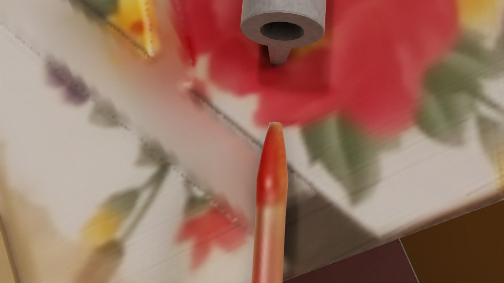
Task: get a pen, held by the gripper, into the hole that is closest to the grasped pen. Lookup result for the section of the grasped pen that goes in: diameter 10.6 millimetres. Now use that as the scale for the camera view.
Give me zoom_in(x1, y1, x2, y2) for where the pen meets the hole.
zoom_in(100, 0, 380, 280)
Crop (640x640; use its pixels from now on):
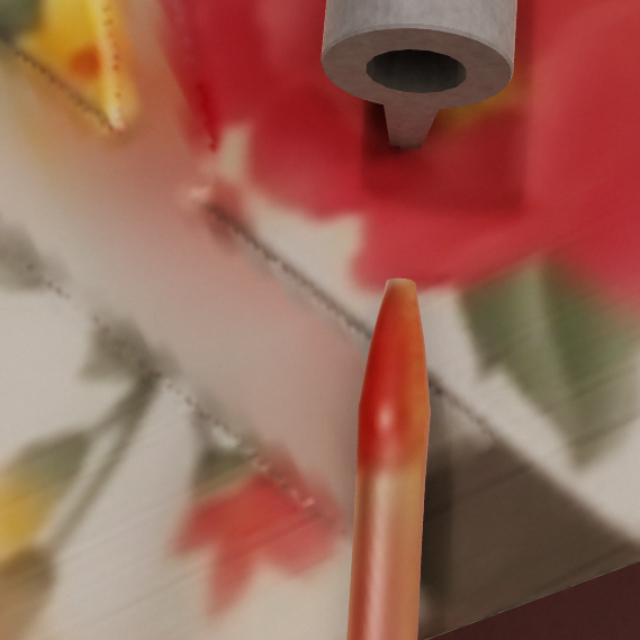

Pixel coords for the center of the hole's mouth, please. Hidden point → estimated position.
[416, 72]

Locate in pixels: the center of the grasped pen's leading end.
[400, 282]

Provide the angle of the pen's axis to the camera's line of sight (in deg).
74

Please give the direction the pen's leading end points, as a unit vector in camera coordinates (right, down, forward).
[0.06, -0.97, 0.23]

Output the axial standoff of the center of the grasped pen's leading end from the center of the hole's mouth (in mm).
33

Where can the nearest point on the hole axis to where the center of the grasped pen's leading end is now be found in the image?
[400, 278]

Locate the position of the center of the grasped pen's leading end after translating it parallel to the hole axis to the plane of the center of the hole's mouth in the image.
[416, 79]

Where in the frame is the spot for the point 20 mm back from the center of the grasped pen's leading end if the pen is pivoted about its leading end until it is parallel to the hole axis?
[391, 413]

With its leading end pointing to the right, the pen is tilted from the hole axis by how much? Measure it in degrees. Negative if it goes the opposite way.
-1

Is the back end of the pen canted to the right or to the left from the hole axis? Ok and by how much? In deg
1° right

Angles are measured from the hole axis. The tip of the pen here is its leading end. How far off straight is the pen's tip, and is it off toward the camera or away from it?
2°, away from the camera

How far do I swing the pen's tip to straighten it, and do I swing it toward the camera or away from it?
2°, toward the camera

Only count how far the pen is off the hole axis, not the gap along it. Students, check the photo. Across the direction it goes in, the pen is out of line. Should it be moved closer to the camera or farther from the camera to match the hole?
Closer

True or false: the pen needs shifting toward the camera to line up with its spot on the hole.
True
